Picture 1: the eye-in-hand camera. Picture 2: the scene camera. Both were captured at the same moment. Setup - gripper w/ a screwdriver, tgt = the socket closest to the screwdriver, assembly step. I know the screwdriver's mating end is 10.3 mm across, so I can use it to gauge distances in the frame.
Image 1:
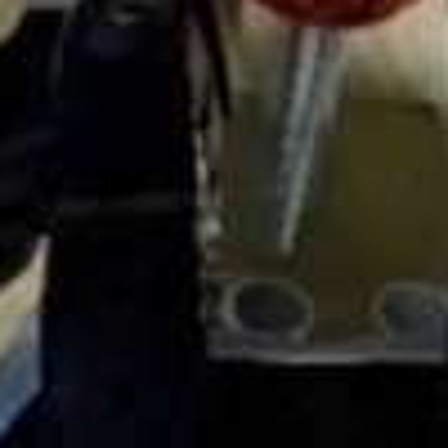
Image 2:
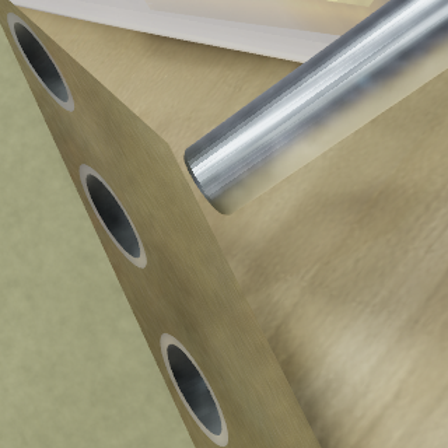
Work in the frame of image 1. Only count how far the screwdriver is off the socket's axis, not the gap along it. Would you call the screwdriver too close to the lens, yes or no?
No
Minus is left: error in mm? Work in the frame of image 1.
-2 mm
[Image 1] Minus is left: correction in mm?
2 mm
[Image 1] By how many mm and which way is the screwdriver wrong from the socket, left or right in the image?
2 mm left
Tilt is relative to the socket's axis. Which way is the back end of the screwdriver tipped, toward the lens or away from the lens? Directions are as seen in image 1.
Toward the lens
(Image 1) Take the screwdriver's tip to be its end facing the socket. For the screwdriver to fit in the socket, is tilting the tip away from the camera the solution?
No
